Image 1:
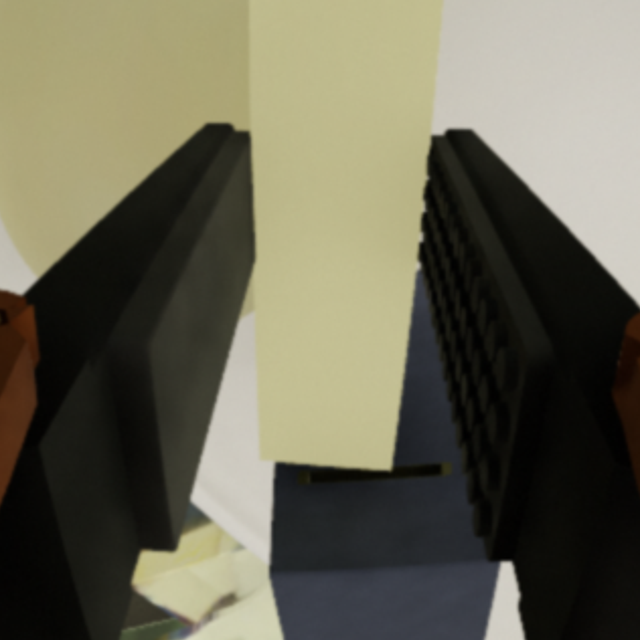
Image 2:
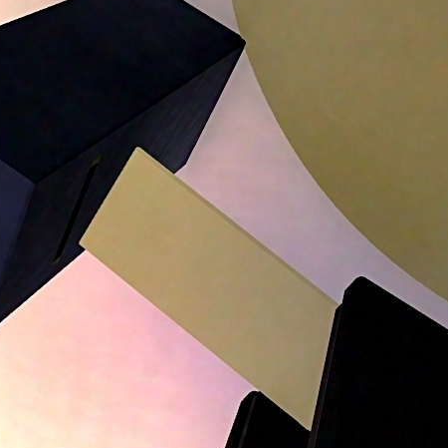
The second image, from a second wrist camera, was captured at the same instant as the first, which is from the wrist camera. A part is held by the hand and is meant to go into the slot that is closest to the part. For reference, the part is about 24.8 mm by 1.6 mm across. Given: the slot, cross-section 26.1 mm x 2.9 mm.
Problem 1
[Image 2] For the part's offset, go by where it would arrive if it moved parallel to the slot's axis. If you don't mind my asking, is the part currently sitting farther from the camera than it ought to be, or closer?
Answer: closer

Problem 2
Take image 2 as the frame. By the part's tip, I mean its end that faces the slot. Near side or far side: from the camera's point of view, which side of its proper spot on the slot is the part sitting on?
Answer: Near side

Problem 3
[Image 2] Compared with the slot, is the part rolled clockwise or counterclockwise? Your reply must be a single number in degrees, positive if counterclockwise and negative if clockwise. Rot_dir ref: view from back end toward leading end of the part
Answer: -5.5

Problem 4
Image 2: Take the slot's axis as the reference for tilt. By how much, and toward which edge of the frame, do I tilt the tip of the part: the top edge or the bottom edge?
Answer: 4.0° toward the bottom edge

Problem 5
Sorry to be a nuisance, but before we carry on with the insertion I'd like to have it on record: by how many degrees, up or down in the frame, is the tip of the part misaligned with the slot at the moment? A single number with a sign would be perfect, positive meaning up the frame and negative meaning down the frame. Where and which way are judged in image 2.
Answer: +4.0°

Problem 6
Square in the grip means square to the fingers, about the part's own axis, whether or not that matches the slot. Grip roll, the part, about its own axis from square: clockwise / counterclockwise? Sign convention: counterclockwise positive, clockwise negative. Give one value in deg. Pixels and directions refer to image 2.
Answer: -3.3

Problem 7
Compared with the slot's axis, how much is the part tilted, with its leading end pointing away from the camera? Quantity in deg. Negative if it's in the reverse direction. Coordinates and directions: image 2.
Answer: -3.4

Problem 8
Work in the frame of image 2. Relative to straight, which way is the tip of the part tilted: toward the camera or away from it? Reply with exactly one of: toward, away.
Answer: toward

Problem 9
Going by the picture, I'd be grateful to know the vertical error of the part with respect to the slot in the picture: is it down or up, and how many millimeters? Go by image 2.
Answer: Up, 6.4 mm

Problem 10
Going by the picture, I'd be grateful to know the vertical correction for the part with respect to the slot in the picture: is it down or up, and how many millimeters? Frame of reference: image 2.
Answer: Down, 6.4 mm
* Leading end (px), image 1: (325, 464)
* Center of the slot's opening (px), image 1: (375, 473)
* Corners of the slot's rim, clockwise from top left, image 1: (308, 471), (441, 463), (443, 474), (308, 482)
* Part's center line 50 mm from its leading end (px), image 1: (335, 236)
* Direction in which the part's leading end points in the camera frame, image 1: [-0.03, 0.84, 0.54]
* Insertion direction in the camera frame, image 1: [0.06, 0.84, 0.54]
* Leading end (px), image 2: (106, 197)
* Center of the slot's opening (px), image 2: (74, 214)
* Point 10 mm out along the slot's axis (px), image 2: (114, 242)
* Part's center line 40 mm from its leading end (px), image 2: (273, 330)
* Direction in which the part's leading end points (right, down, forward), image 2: [-0.77, -0.63, 0.11]
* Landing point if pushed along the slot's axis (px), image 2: (84, 181)
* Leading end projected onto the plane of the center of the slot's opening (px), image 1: (327, 481)
